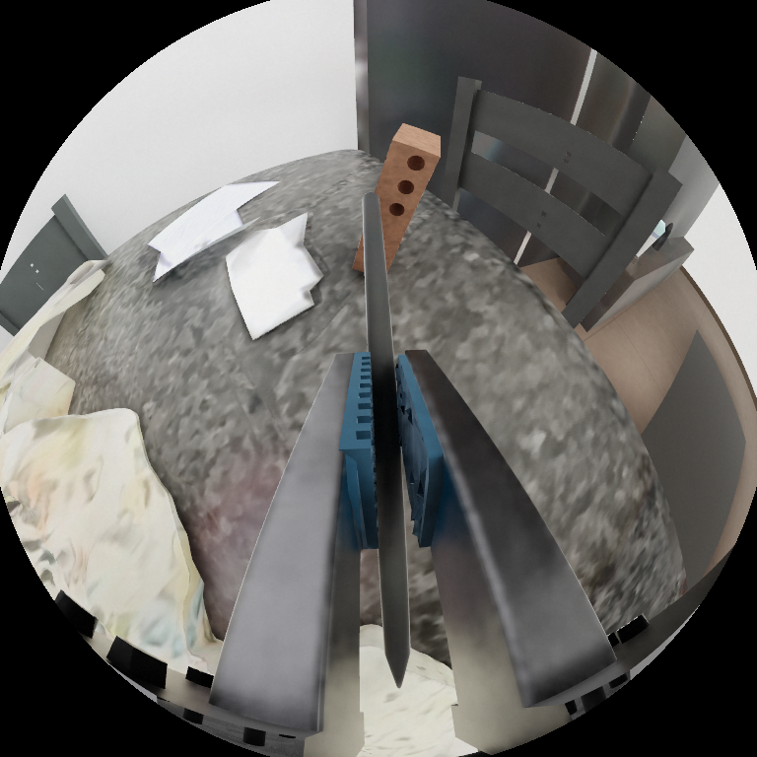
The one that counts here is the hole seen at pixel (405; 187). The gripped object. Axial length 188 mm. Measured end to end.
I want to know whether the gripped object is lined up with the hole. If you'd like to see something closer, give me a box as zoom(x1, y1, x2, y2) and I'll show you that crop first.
zoom(320, 120, 440, 240)
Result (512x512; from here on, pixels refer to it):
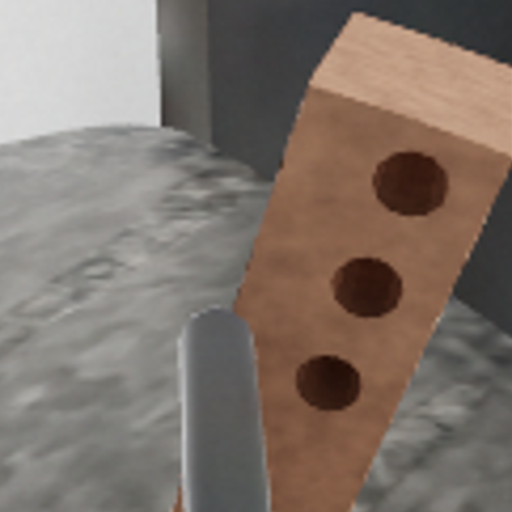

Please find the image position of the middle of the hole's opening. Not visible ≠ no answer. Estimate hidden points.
[367, 287]

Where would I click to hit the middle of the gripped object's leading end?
[215, 328]

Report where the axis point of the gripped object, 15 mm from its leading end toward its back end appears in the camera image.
[221, 409]

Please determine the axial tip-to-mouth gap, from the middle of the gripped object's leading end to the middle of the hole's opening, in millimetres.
28.3

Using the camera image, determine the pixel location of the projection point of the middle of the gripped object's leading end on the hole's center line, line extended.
[339, 389]

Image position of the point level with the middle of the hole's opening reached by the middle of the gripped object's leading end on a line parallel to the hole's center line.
[261, 234]

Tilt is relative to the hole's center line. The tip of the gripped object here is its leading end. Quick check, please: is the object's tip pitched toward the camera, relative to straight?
Yes

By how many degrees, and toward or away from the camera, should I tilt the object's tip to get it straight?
3 degrees, away from the camera.

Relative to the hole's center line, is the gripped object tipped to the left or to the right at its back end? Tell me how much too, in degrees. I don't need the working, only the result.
14° right

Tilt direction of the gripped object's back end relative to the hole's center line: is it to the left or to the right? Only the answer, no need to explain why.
right

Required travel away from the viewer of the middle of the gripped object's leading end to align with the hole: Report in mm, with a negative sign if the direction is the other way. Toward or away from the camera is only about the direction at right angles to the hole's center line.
+2.6

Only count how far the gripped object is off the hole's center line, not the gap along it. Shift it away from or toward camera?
Away
